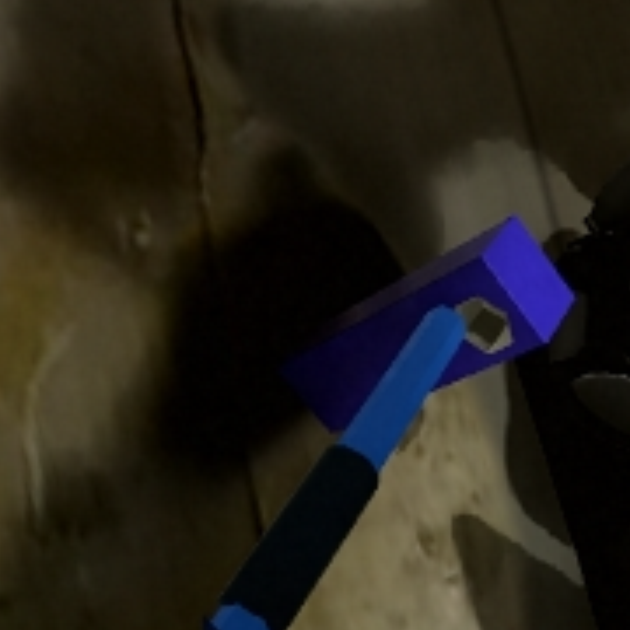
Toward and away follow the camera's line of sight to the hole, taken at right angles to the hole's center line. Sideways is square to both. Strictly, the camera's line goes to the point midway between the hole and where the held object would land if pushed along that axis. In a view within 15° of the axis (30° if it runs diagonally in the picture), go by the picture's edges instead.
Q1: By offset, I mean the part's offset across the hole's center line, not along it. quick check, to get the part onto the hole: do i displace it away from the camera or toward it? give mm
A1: away from the camera, 10 mm
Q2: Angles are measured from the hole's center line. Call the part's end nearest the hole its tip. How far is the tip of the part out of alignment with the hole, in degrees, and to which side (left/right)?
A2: 4 degrees, left
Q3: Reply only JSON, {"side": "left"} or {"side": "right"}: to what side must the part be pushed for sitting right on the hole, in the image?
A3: {"side": "right"}
